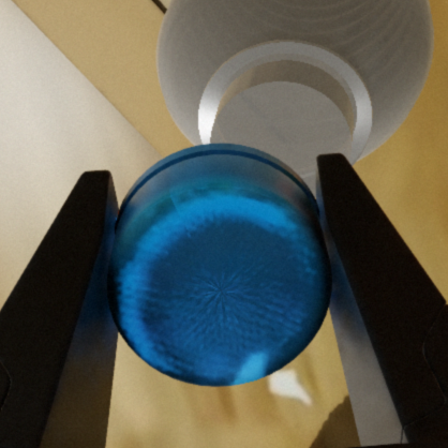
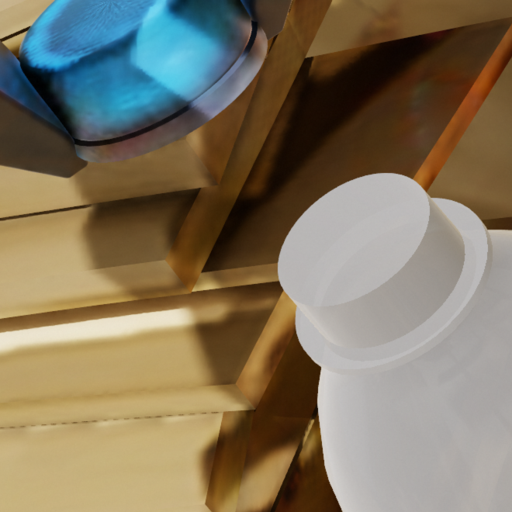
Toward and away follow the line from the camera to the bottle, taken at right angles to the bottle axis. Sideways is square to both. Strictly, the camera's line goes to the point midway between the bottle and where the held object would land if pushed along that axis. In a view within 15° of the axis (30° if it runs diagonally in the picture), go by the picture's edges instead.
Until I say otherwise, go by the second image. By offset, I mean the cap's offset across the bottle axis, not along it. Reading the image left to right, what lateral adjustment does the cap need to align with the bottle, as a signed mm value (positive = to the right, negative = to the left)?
+8.4 mm
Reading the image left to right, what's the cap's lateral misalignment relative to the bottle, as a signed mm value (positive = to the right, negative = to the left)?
-8.4 mm
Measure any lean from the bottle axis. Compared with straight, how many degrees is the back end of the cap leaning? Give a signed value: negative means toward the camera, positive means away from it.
+9°
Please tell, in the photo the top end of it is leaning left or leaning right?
right
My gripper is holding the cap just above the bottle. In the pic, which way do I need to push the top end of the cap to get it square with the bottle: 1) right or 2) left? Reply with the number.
2
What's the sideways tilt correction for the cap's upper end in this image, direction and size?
Left, 5°
